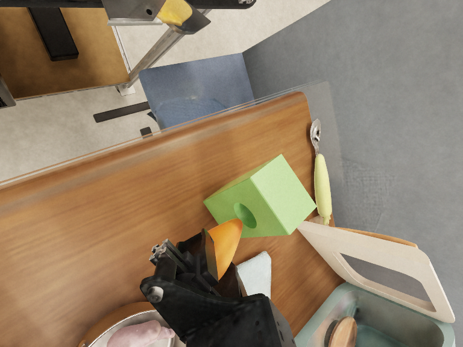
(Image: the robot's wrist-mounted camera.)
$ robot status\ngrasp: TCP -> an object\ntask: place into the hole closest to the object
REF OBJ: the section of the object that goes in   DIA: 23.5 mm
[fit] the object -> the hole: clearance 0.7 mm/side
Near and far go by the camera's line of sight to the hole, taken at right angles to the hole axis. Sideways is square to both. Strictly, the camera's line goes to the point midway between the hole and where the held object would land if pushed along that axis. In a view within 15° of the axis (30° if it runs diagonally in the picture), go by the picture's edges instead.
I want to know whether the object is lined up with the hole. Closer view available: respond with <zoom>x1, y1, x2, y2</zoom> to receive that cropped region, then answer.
<zoom>190, 170, 290, 270</zoom>
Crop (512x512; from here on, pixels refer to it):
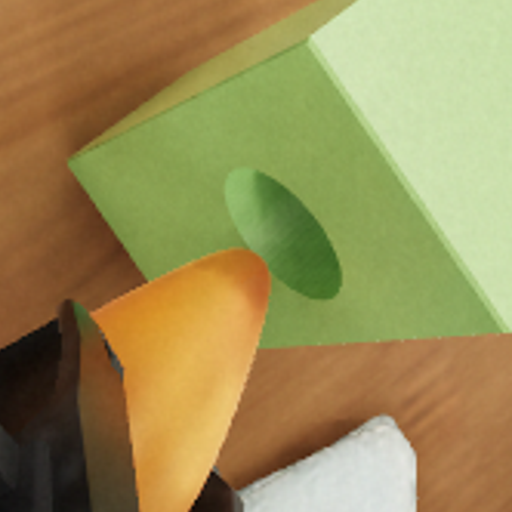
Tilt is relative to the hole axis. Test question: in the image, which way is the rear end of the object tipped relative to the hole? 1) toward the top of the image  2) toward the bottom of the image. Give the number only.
2
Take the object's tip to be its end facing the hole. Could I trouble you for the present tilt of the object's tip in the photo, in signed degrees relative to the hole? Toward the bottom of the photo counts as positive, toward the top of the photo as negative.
-8°
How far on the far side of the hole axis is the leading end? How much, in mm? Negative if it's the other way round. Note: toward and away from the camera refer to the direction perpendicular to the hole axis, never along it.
+3
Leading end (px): [258, 257]
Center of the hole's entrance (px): [281, 234]
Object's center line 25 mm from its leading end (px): [155, 375]
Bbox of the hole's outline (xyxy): [224, 168, 341, 300]
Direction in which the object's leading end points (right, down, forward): [0.62, -0.60, 0.51]
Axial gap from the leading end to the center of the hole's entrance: 4 mm
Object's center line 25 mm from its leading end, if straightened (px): [140, 358]
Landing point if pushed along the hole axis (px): [276, 242]
